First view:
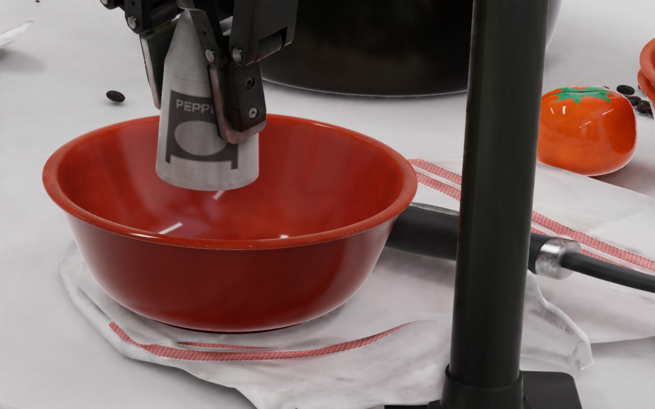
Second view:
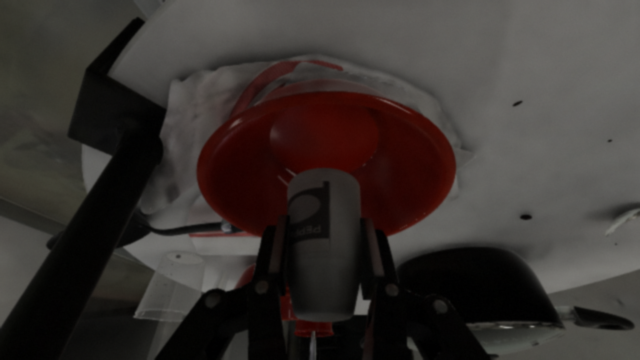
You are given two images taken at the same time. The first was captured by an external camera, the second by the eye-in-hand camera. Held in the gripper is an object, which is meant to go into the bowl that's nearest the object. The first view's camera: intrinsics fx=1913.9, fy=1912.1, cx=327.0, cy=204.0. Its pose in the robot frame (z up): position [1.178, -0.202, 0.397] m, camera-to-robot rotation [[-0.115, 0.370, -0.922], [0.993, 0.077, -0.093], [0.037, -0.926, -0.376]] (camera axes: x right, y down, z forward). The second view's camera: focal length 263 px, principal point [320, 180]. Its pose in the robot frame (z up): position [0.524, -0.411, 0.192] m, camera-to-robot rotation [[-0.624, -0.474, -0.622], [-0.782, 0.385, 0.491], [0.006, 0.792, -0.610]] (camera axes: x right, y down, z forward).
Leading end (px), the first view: [207, 172]
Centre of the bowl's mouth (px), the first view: [231, 171]
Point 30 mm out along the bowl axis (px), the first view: [232, 106]
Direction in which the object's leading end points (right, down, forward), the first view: [-0.06, 0.92, 0.38]
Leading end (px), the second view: [323, 190]
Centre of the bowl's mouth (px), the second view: [325, 198]
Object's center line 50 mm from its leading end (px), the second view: [323, 271]
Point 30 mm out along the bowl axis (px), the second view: [326, 240]
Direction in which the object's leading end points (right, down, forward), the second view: [0.01, -0.80, 0.60]
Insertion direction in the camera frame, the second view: [-0.01, -0.79, 0.61]
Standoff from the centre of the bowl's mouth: 3.9 mm
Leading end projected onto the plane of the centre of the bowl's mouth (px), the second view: [323, 185]
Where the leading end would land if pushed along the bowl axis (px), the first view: [207, 180]
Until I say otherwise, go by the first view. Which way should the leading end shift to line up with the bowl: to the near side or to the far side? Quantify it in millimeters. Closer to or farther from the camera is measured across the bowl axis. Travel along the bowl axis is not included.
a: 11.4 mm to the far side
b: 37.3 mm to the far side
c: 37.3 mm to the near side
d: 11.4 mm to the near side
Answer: a
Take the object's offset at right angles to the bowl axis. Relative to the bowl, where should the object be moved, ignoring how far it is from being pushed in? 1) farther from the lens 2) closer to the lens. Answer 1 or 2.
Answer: 1
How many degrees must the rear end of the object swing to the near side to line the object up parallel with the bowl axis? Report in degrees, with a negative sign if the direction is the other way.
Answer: 0
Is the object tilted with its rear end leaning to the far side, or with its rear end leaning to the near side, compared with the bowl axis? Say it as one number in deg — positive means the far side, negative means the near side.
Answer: 0
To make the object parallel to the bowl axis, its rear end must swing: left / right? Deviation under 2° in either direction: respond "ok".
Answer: ok
